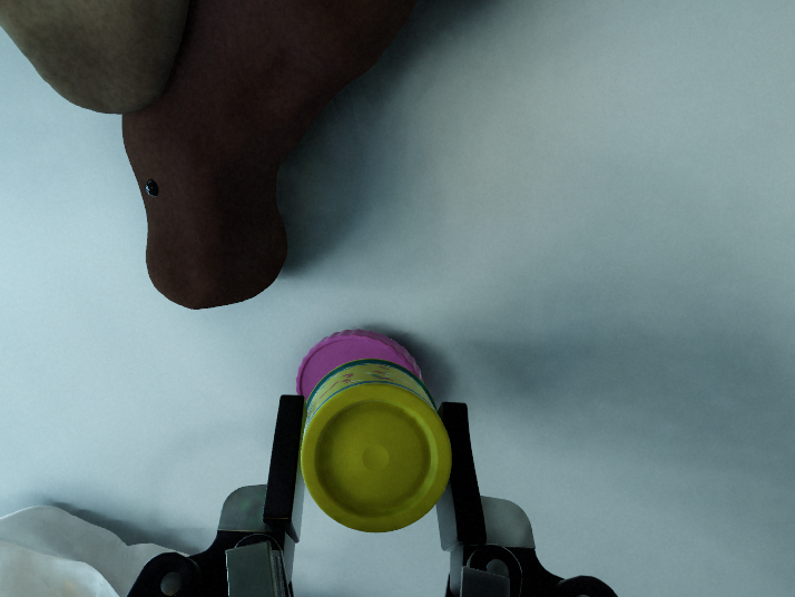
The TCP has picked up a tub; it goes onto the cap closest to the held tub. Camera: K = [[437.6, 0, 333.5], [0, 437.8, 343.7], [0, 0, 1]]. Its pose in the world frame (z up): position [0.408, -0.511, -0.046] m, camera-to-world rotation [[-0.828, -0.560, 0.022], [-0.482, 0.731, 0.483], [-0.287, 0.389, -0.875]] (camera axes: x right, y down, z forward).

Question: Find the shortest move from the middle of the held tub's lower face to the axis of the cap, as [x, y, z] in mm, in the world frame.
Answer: [7.6, 6.7, 0.0]
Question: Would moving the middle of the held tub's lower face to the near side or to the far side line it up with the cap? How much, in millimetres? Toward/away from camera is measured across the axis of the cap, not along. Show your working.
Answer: Leading end at (369, 424), cap at (357, 393)
Gap along the axis ≈ 22.4 mm
Pushed straight on, it lands at (381, 393)
Its miss has a component of 10.6 px to the near side
Scale that way ≈ 2.11 px/mm
Offset = 10.6 / 2.11 = 5.0 mm
So: 5.0 mm to the far side
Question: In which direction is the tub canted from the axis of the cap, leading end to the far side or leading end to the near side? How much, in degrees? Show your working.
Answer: Leading end at (369, 424)
30 mm back along its center line: (373, 443)
If it were straight, that would be at (347, 480)
The difference has a component of 36.7 px to the near side
At about 2.69 px/mm, that's 36.7 / 2.69 = 13.6 mm
Its back end leans asin(13.6 / 30) = 27° that way, so its leading end points to the far side
So: 27 degrees to the far side
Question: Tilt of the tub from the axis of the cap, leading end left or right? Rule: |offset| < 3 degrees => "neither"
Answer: left
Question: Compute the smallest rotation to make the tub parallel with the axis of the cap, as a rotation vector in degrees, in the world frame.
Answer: [-27, -1, 0]
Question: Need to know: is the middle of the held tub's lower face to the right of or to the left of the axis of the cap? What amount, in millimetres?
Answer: 8.8 mm right
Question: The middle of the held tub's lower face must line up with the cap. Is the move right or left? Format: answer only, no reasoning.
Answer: left
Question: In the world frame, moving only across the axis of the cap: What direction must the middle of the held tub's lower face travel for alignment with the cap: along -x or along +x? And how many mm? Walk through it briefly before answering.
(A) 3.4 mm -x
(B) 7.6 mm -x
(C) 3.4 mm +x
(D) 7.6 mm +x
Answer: Move right ≈ -8.8 mm, along [-0.98, -0.20, 0.00]
Move to the far side ≈ 5.0 mm, along [-0.20, 0.98, 0.00]
x: -8.8 × -0.98 + 5.0 × -0.2 = 7.6 mm
So: D
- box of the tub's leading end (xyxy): [303, 358, 436, 489]
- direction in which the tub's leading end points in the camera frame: [0.05, 0.00, 1.00]
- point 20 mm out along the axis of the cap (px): (344, 420)
